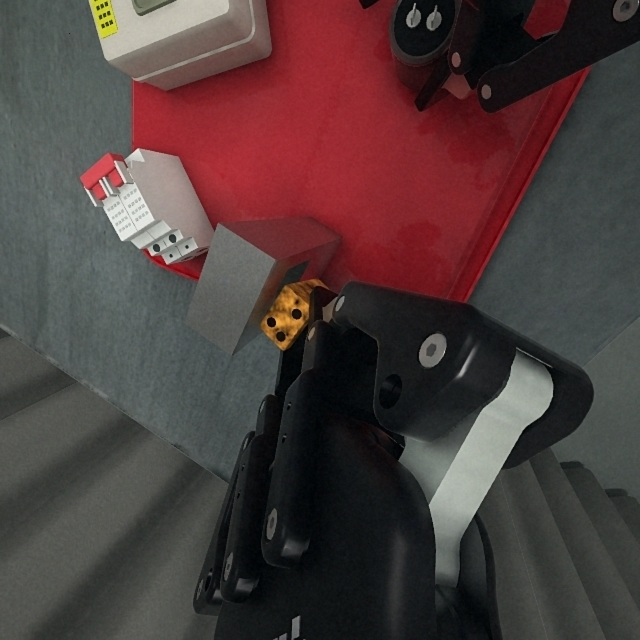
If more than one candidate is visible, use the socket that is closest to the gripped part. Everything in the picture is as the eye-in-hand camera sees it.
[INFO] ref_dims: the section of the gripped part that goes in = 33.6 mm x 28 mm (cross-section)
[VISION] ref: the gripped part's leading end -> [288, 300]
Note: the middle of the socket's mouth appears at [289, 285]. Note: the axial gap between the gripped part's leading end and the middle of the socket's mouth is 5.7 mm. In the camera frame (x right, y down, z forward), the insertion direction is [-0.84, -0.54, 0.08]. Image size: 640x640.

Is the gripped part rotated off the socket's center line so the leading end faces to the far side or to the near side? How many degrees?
Far side, 7 degrees
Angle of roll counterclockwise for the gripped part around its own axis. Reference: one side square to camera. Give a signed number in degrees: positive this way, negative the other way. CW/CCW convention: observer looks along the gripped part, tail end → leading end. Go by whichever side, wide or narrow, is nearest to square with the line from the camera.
29
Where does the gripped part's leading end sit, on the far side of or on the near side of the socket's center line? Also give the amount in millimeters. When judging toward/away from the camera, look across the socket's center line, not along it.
Unclear from this view: probably between 15.0 mm to the near side and 5.0 mm to the near side. I'd look again from closer, or from another side.
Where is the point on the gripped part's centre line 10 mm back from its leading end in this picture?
[302, 313]
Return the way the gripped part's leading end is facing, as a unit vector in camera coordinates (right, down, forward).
[-0.71, -0.67, 0.20]
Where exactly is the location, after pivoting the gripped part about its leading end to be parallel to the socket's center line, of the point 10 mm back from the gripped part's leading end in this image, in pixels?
[304, 311]
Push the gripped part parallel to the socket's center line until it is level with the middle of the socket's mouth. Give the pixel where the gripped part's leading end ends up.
[279, 294]
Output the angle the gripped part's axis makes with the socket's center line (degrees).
12 degrees
